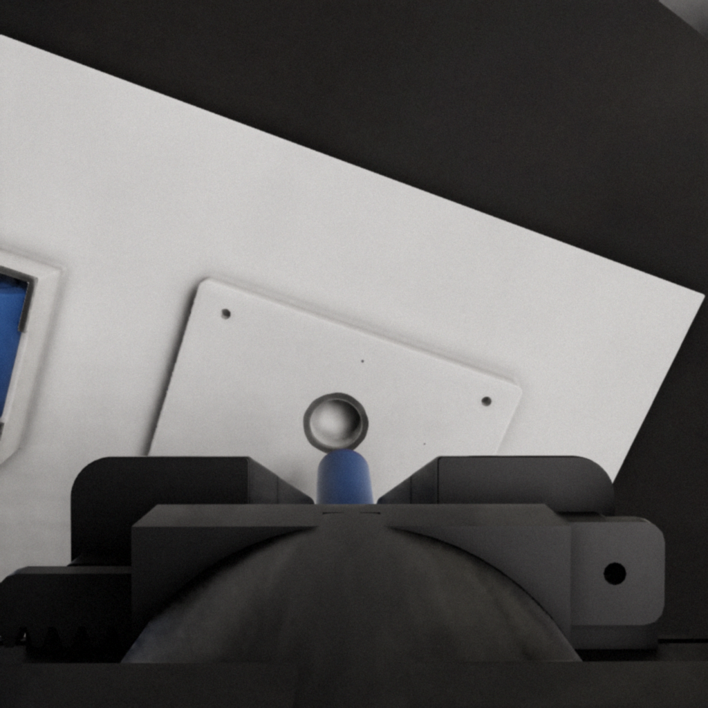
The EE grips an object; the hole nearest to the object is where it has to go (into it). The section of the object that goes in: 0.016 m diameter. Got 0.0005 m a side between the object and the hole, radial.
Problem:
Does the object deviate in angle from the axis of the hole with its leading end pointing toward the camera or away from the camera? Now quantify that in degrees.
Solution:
away, 1°
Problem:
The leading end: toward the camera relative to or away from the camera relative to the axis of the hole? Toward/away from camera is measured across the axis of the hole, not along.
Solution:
away
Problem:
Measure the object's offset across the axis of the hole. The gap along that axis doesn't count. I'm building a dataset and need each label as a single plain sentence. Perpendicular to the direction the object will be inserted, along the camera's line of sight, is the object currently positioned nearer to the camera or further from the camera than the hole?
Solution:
It is positioned further from the camera.
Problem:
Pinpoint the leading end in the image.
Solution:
(343, 472)
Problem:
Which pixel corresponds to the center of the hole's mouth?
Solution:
(335, 423)
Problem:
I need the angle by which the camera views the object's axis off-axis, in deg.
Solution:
24°
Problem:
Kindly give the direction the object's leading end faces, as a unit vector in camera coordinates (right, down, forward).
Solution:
[-0.03, -0.24, 0.97]
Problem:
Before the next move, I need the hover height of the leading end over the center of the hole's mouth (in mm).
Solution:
22 mm
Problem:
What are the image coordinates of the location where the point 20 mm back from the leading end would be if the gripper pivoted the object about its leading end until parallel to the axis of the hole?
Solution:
(344, 503)
